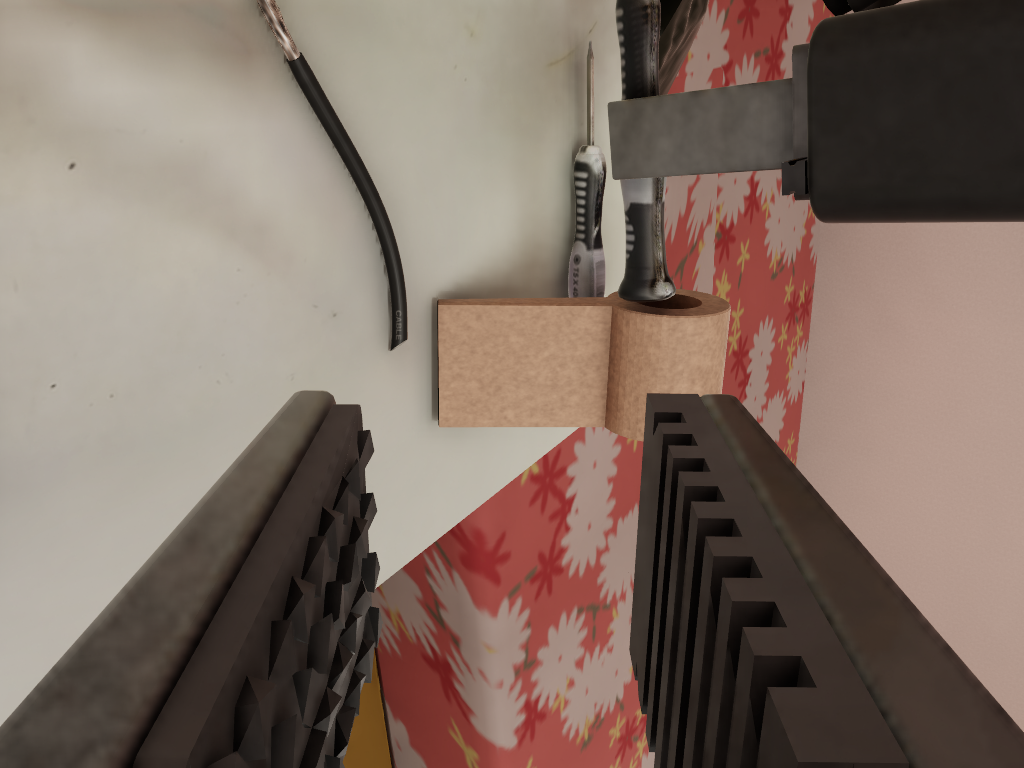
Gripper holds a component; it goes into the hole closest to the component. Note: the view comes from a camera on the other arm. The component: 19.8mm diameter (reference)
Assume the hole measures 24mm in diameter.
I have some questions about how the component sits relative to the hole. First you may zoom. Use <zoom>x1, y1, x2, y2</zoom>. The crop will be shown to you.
<zoom>500, 160, 730, 390</zoom>
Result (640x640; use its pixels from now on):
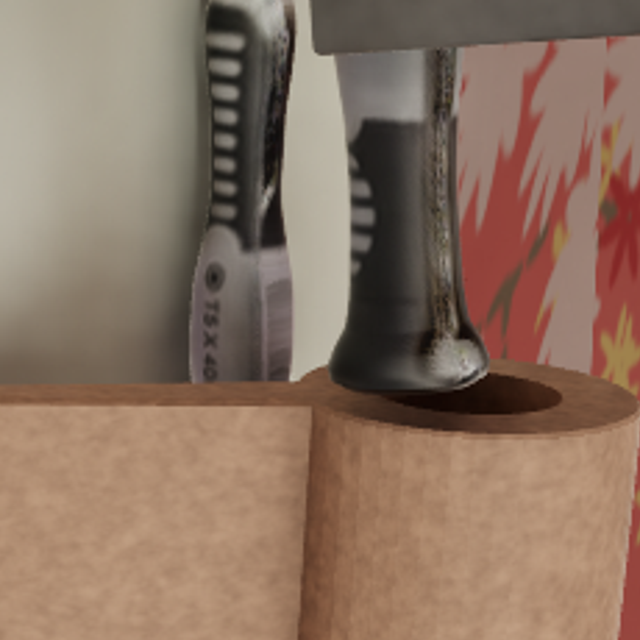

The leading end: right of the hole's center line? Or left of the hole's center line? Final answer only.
Left

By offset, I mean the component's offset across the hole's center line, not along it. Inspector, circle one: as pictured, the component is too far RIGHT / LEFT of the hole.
Left

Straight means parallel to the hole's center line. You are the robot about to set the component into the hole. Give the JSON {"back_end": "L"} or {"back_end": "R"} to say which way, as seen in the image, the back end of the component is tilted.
{"back_end": "L"}

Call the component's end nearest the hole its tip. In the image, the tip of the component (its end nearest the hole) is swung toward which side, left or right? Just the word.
right

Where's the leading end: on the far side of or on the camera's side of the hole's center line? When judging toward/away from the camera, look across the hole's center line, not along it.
Camera's side

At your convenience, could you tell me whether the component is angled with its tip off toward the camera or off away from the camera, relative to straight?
Toward
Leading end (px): x=409, y=384
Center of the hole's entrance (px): x=466, y=391
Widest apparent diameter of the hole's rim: 190 px
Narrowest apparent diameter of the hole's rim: 43 px
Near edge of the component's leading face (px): x=406, y=400
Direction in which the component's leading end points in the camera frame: [0.08, 0.96, 0.28]
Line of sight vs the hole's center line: 77°
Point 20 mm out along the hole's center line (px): x=479, y=236
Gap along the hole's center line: 3.6 mm
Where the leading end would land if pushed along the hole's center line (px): x=407, y=413
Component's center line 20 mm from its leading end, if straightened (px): x=421, y=221
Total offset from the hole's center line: 15.3 mm
